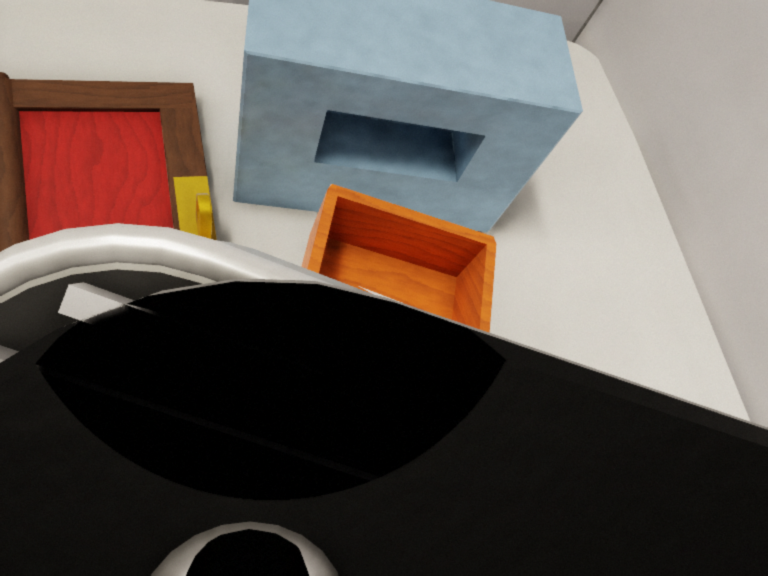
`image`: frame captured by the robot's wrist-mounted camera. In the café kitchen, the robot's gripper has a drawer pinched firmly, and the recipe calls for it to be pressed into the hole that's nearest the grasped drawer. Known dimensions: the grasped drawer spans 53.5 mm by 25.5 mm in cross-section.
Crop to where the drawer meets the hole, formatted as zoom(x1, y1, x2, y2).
zoom(230, 20, 570, 360)
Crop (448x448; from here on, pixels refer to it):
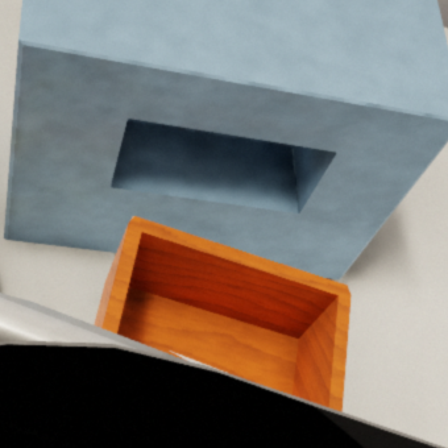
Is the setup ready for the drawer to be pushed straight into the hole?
No. Swing the drawer's tail end 10° right and 3° to the far side, pivoting on its leading end. Twist it 3° counterclockwise, as seen from its tail end. Move the drawer 6.1 mm to the far side. Then push it straight in.
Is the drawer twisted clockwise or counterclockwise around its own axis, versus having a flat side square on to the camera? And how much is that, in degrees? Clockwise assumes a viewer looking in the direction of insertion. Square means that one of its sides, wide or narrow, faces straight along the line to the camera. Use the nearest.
14° clockwise
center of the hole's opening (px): (221, 170)
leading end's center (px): (226, 277)
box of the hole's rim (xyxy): [110, 118, 337, 213]
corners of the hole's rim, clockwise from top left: (127, 118), (337, 152), (299, 213), (110, 187)
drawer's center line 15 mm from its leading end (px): (217, 330)
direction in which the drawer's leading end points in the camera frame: [0.15, -0.86, 0.48]
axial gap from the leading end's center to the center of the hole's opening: 37.3 mm
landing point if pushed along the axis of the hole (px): (220, 155)
